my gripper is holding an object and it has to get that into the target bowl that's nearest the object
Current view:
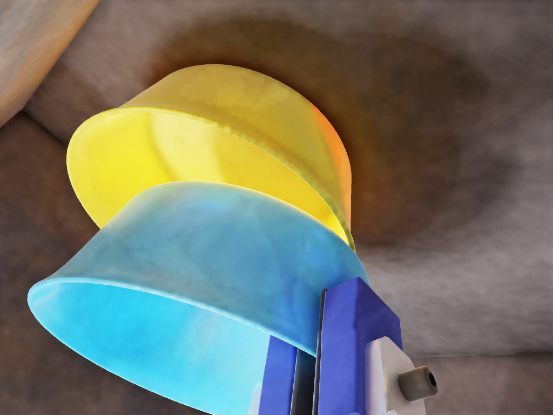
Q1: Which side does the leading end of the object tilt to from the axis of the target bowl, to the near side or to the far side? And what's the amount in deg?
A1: 1 degree to the near side
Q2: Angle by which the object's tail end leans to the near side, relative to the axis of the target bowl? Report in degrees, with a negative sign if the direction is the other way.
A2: -1
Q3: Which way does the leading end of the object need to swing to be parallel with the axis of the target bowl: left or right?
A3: Right
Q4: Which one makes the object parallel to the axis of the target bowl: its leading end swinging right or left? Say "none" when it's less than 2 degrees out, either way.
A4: Right
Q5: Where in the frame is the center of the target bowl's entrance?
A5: (206, 231)
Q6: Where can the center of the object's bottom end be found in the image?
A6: (245, 260)
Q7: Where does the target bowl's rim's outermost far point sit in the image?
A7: (185, 287)
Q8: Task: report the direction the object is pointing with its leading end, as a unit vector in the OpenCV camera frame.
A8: [0.27, -0.76, 0.59]
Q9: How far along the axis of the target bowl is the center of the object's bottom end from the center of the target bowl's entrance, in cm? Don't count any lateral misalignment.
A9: 0.5 cm
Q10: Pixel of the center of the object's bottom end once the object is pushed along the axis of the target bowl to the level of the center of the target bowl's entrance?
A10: (249, 251)
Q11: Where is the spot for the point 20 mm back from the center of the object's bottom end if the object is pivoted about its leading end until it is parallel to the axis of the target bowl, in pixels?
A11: (226, 305)
